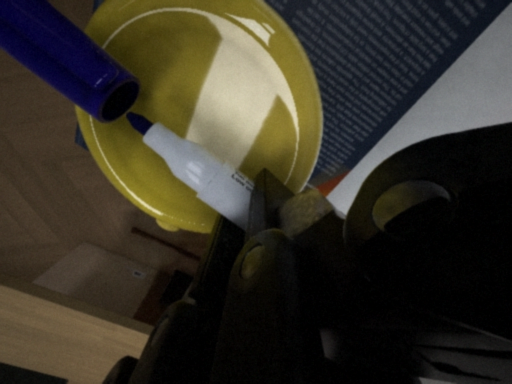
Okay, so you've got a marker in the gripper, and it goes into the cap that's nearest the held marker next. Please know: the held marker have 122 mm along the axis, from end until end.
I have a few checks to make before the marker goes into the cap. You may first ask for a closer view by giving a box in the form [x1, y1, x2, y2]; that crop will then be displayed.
[70, 20, 240, 190]
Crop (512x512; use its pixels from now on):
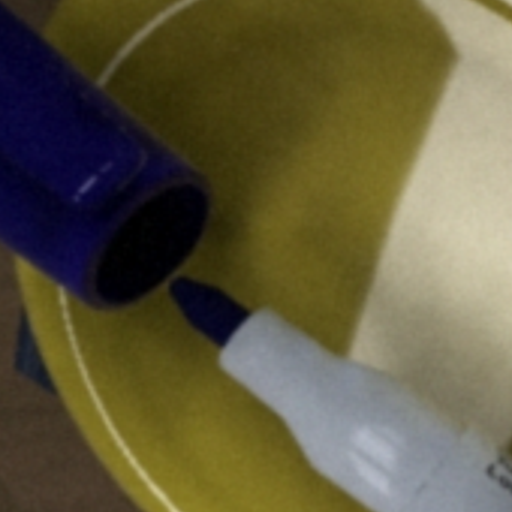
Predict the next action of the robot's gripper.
It's lined up and straight, so guide it straight in.
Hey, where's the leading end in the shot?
(171,280)
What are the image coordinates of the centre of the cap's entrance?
(154,245)
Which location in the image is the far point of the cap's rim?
(178,265)
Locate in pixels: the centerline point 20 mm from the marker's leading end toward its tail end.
(356,422)
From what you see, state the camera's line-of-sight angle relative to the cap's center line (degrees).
69°
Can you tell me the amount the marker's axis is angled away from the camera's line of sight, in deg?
70°
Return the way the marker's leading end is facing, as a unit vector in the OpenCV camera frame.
[-0.74, -0.60, -0.30]
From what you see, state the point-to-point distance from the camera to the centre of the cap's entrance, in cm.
6.9 cm
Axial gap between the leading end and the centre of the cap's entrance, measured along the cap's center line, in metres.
0.003 m
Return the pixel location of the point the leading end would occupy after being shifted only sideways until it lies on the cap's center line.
(183,268)
